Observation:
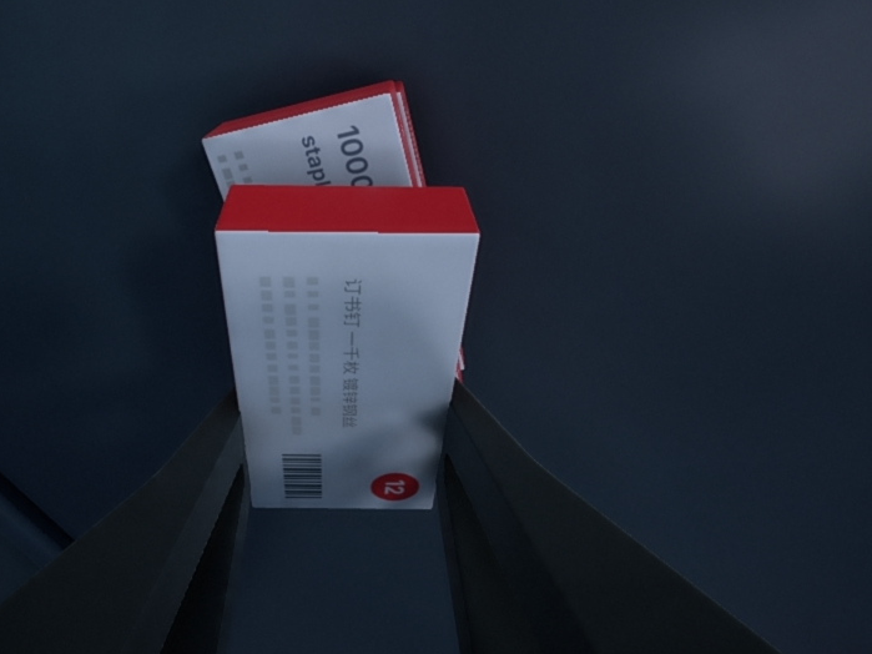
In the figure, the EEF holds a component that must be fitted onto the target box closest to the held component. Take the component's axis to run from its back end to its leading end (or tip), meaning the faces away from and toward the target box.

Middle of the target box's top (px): [341, 279]
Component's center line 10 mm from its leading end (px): [344, 384]
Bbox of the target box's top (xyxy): [197, 89, 466, 424]
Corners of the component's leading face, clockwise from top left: [229, 183], [464, 185], [424, 452], [260, 450]
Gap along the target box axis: 0.0098 m
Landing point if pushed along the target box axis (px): [350, 312]
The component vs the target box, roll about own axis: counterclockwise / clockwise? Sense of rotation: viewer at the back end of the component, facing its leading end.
Clockwise
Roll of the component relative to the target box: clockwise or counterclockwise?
Clockwise
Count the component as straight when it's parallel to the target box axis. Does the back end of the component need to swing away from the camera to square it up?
No
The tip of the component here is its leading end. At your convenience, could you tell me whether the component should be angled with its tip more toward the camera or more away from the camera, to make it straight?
Away
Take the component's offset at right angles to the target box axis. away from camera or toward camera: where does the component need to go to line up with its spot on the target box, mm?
toward camera, 7.0 mm
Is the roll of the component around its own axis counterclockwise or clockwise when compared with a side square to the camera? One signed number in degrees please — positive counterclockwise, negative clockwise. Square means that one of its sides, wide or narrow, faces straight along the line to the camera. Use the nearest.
-1
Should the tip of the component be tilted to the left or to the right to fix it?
The tip should be tilted to the right.
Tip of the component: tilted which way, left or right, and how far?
8° to the left
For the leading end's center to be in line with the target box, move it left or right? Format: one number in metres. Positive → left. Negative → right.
0.0031
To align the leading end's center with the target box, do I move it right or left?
Left
